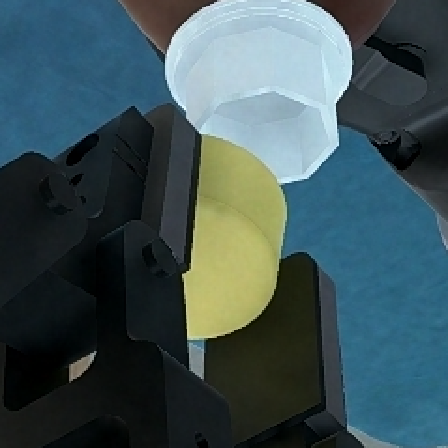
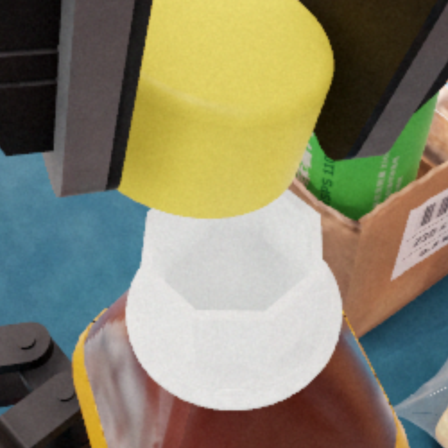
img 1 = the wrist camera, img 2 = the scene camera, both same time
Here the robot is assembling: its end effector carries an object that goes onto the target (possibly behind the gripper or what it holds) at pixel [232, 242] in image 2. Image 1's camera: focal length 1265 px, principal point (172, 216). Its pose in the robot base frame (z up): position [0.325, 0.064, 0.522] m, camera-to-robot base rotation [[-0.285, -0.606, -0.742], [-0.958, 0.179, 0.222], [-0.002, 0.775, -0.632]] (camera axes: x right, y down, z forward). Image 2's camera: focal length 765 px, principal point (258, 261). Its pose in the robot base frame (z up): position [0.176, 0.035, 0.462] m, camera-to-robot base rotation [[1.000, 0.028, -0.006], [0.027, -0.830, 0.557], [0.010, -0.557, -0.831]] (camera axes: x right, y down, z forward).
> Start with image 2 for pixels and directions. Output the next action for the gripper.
Tilt the object's back end 14 degrees left and 3 degrees toward the camera, pivoting on its leading end. Move the object 4.8 mm right and 14.1 mm toward the camera. Then push it straight on.
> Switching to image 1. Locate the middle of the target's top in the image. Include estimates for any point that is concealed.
(262, 140)
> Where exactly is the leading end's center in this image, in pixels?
(195, 207)
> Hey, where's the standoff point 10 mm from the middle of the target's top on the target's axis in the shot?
(265, 185)
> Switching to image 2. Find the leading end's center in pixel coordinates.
(190, 132)
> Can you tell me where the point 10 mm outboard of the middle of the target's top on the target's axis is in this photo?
(231, 195)
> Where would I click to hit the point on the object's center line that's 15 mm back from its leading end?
(212, 43)
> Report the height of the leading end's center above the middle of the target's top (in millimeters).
6.4 mm
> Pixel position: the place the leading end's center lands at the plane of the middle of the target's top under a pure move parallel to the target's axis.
(193, 164)
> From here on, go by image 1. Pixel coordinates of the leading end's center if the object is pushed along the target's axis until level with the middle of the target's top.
(194, 178)
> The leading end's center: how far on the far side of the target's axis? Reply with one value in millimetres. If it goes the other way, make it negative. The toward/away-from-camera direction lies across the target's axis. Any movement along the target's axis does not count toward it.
+9.2
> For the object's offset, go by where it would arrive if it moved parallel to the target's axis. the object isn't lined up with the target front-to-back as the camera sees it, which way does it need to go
forward, toward the camera
